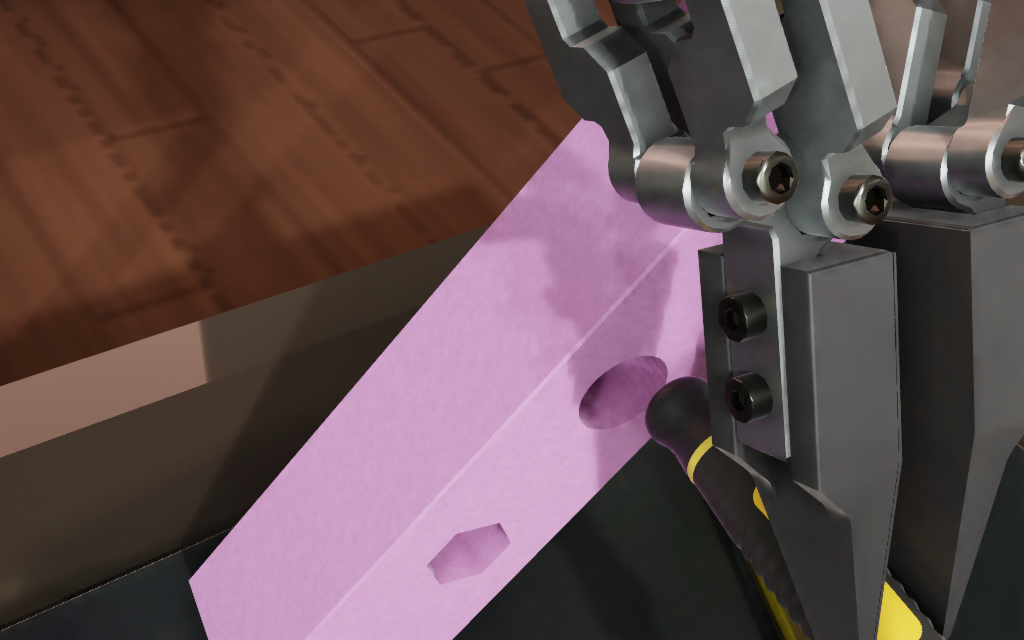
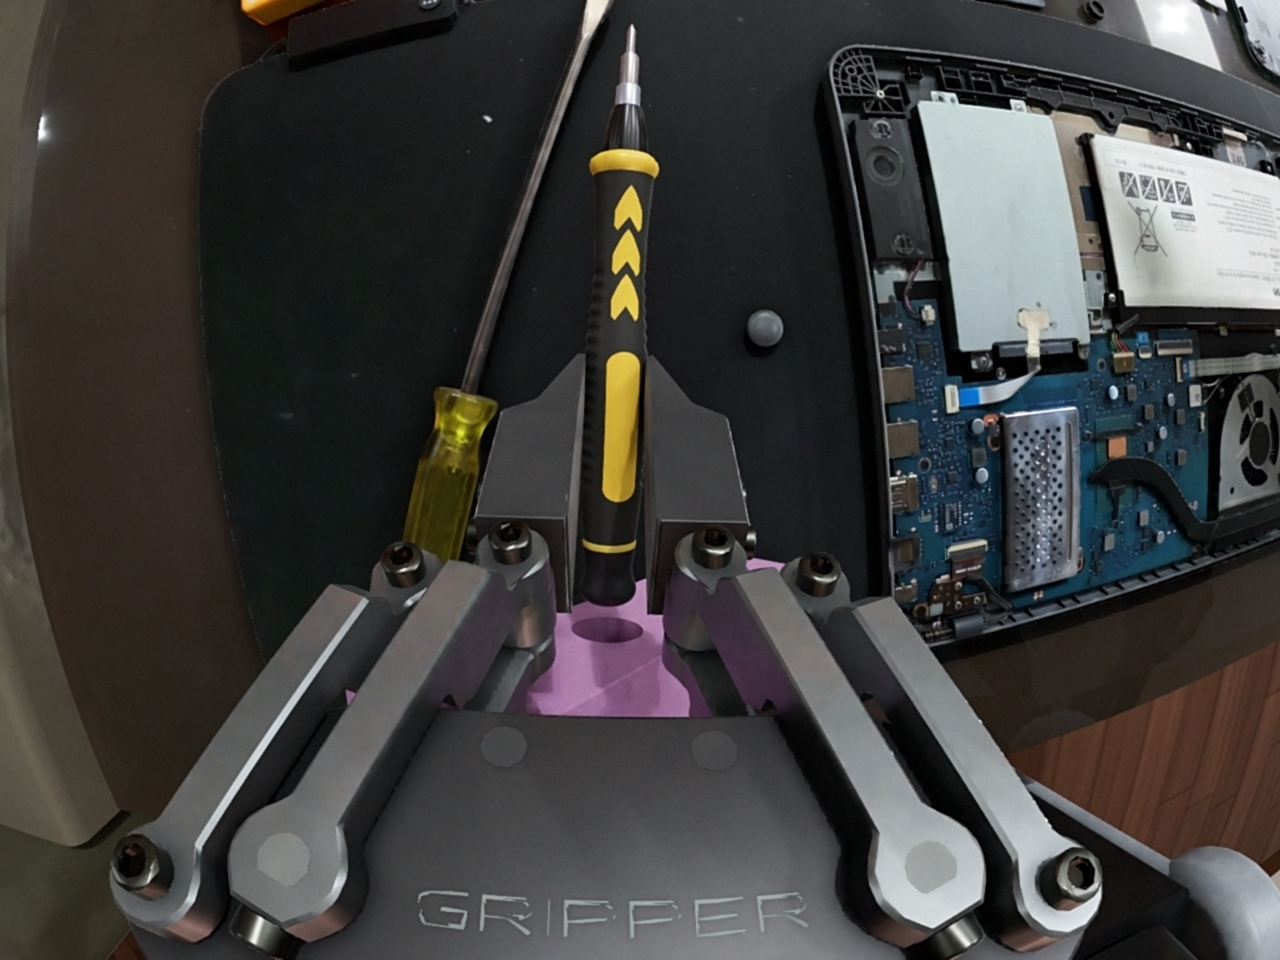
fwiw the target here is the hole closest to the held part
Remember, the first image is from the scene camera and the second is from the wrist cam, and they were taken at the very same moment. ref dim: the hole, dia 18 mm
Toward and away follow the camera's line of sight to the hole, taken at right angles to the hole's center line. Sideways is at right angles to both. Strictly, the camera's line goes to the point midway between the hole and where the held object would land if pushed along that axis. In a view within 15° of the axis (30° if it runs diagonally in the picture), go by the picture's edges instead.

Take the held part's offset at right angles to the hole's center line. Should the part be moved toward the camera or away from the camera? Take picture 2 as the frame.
away from the camera

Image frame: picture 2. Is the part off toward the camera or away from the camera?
toward the camera

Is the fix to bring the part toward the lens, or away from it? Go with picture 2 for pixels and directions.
Away from the lens, 9.8 mm.

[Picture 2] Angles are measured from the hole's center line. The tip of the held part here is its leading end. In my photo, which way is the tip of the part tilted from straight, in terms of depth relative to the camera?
Away from the camera

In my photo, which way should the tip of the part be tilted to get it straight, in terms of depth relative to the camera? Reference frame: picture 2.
Toward the camera

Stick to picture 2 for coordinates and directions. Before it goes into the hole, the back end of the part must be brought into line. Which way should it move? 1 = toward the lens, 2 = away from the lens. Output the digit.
2
